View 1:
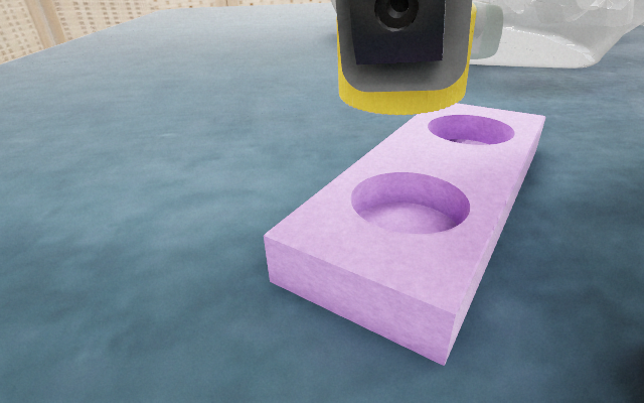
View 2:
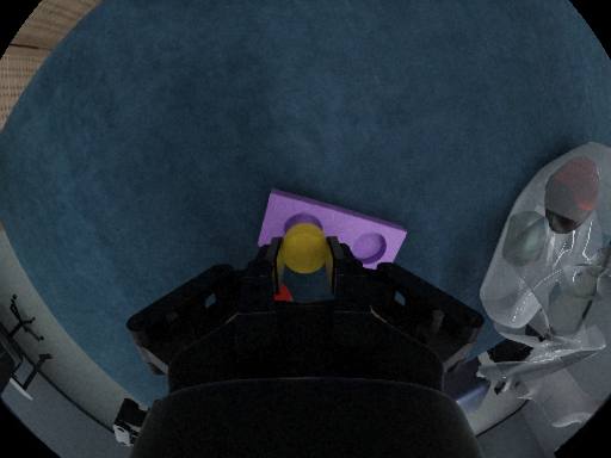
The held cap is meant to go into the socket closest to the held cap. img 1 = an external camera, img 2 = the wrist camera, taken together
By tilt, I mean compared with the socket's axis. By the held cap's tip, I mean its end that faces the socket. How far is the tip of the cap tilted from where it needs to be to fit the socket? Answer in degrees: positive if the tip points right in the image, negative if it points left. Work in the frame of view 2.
+4°
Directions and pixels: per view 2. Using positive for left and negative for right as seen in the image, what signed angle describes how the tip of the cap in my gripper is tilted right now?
-4°
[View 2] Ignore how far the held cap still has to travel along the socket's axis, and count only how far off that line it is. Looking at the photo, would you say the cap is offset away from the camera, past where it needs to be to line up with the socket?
No
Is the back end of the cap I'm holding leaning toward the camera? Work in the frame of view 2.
Yes.
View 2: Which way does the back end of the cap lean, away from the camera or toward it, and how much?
Toward the camera, 2 degrees.
